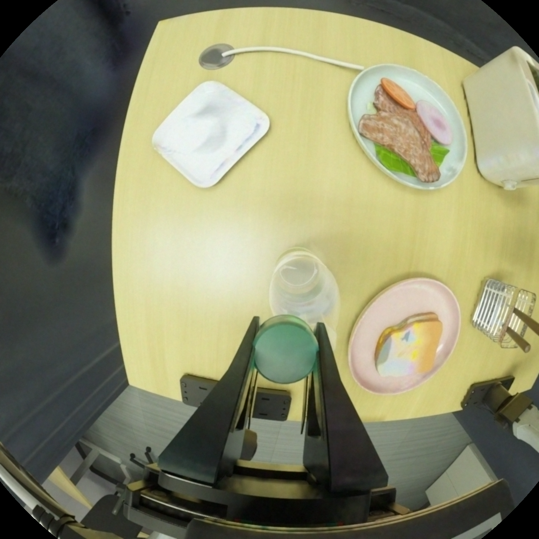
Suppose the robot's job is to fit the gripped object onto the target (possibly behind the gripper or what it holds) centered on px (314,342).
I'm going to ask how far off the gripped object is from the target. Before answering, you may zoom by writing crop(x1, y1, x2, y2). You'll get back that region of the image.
crop(180, 230, 370, 420)
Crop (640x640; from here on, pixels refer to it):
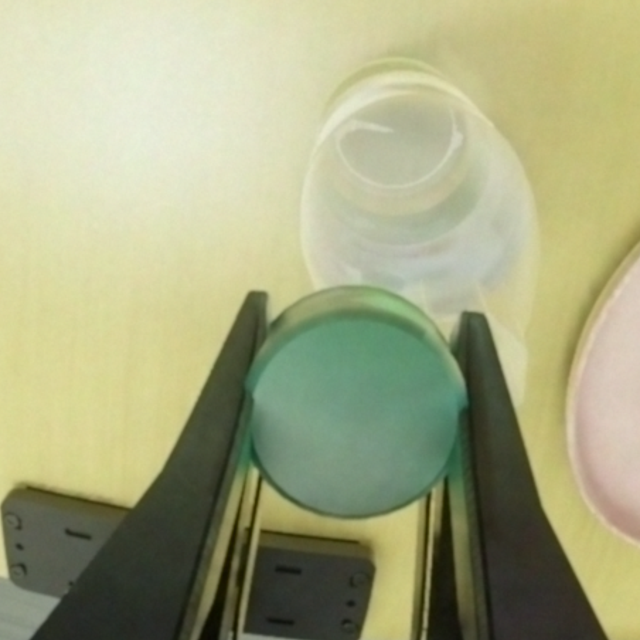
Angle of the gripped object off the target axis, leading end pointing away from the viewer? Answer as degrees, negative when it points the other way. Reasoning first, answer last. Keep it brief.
Leading end at (352, 386)
10 mm back along its center line: (353, 404)
If it were straight, that would be at (351, 420)
The difference has a component of 15.3 px toward the viewer
At about 5.99 px/mm, that's 15.3 / 5.99 = 2.6 mm
Its back end leans asin(2.6 / 10) = 15° that way, so its leading end points away from the viewer
So: 15
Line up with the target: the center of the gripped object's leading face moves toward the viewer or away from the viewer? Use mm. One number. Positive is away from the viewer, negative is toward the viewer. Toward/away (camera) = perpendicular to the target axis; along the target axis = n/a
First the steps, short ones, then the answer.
Leading end at (352, 386), target at (454, 378)
Gap along the axis ≈ 5.8 mm
Pushed straight on, it lands at (352, 369)
Its miss has a component of 21.2 px toward the viewer
Scale that way ≈ 5.43 px/mm
Offset = 21.2 / 5.43 = 3.9 mm
So: 3.9
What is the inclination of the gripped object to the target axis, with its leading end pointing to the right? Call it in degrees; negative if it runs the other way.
-3
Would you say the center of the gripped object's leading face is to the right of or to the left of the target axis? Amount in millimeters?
16.0 mm left
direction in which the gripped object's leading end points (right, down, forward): [0.04, 0.07, 1.00]
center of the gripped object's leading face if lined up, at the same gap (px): (458, 396)
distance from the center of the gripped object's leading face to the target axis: 16.5 mm
